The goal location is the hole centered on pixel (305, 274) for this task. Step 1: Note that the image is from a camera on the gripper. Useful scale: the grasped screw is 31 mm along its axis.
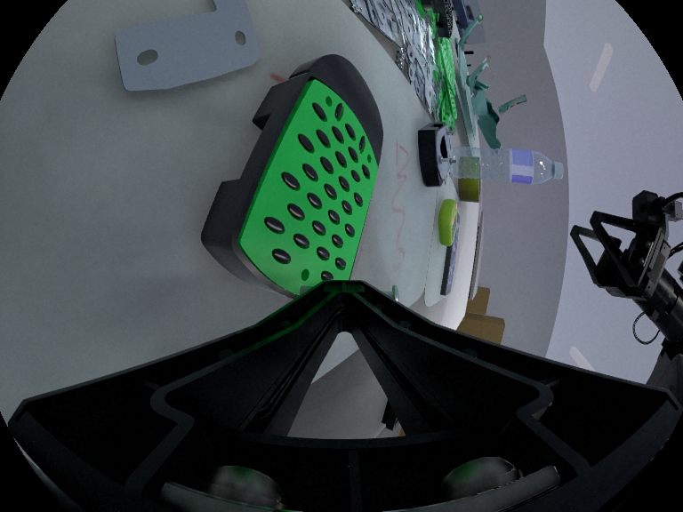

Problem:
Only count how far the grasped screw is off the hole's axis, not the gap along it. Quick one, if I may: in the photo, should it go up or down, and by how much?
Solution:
Up, 6 mm
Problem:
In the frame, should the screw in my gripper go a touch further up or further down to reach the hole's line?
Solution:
up
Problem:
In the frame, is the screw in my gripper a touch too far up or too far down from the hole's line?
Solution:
down
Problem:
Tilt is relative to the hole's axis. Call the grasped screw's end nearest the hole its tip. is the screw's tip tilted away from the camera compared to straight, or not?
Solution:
no
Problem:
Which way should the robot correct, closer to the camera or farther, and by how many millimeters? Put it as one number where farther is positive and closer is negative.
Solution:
+5 mm
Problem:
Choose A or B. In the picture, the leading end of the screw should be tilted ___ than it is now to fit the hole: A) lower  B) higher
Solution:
B
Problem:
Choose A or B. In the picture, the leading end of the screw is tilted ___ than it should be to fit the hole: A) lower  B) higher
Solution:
A
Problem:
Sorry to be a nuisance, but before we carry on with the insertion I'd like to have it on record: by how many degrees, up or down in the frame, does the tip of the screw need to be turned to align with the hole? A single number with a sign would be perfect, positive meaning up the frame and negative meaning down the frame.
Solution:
+9°
